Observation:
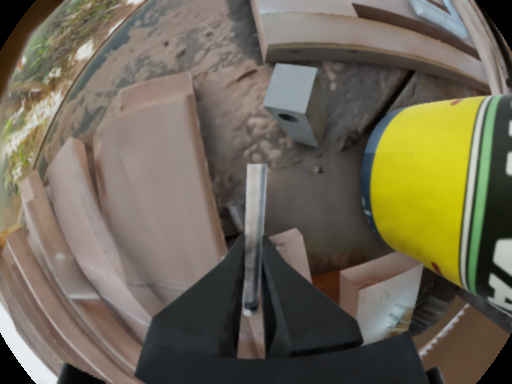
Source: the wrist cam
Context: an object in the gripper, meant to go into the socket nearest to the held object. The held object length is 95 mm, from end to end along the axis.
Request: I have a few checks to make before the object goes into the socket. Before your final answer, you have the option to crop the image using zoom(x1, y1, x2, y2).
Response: zoom(160, 30, 360, 230)
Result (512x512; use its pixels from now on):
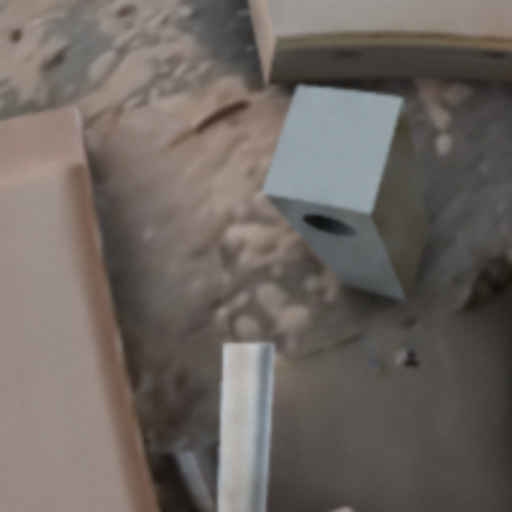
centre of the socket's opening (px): [329, 225]
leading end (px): [249, 341]
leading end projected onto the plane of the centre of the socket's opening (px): [289, 213]
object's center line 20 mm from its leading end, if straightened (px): [221, 432]
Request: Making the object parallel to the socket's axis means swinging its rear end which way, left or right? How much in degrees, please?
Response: left, 15°
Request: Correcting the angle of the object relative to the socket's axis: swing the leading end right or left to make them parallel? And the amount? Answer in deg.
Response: right, 15°
